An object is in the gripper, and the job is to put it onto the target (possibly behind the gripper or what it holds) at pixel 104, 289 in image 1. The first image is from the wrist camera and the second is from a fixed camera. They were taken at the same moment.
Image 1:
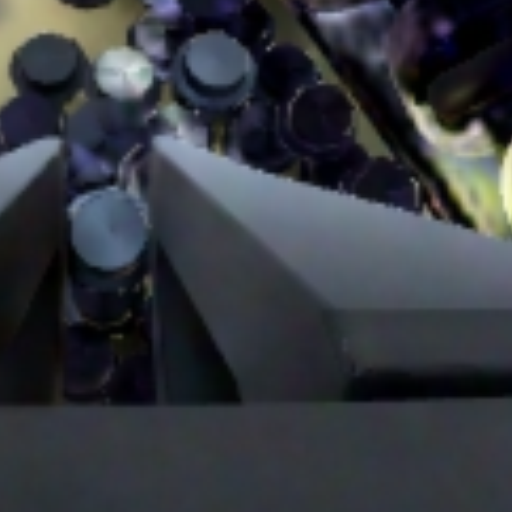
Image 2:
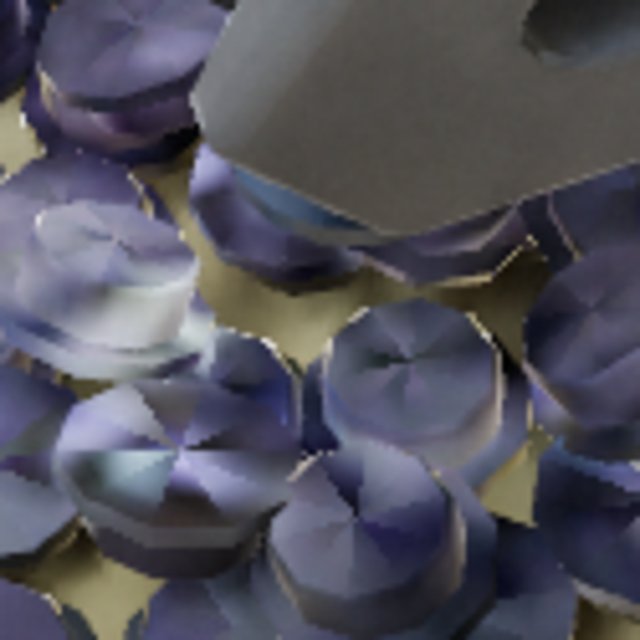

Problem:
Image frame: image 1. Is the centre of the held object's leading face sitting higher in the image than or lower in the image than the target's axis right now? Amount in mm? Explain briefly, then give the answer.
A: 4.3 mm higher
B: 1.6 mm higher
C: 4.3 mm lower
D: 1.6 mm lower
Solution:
Bottom at (108, 242), target at (104, 289)
Gap along the axis ≈ 18.4 mm
Pushed straight on, it lands at (105, 278)
Its miss has a component of 10.5 px up in the image
Scale that way ≈ 6.77 px/mm
Offset = 10.5 / 6.77 = 1.6 mm
Answer: B
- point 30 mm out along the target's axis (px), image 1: (107, 226)
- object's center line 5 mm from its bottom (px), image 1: (108, 232)
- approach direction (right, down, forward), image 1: [0.02, 0.23, 0.97]
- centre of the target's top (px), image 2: (409, 362)
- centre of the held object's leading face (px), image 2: (356, 146)
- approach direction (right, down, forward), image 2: [0.19, 0.69, 0.70]
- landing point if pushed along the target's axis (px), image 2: (381, 365)
